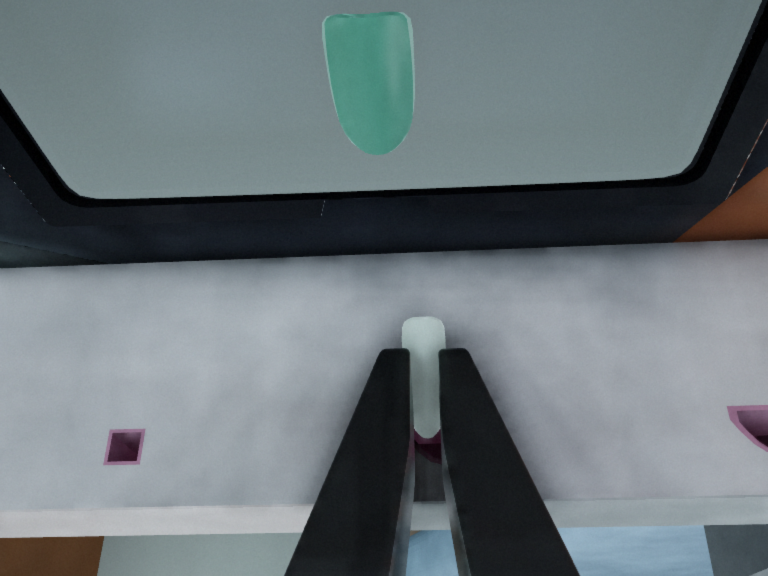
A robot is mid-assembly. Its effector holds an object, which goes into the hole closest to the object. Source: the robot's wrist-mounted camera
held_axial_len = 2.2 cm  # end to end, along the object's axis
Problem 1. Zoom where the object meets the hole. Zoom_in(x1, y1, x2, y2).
zoom_in(290, 300, 520, 530)
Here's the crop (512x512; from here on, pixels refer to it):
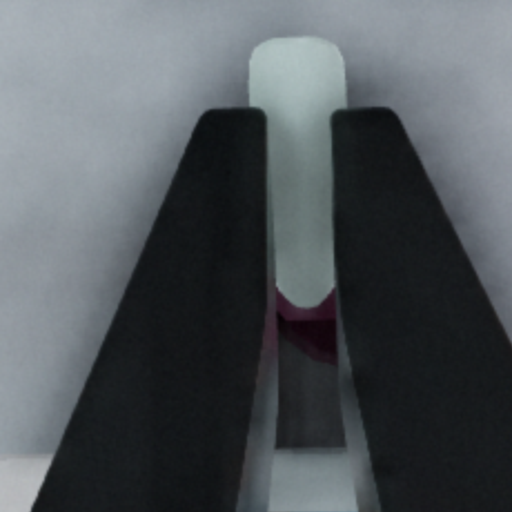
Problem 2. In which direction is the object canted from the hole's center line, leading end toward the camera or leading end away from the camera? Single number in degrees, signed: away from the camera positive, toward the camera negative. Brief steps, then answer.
If it were straight, the object would be seen about 20° from end-on
It's seen about 44° from end-on
Its rear end leans 44 - 20 = 24° away from the camera, so its leading end points toward the camera
=> -24
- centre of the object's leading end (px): (306, 303)
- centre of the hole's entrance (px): (341, 309)
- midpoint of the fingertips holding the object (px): (311, 126)
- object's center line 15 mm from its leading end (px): (298, 128)
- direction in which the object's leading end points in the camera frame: [0.06, 0.82, 0.57]
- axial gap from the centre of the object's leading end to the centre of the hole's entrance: 1.1 mm
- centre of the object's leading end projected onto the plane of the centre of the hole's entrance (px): (306, 308)
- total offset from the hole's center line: 2.3 mm
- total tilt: 25°
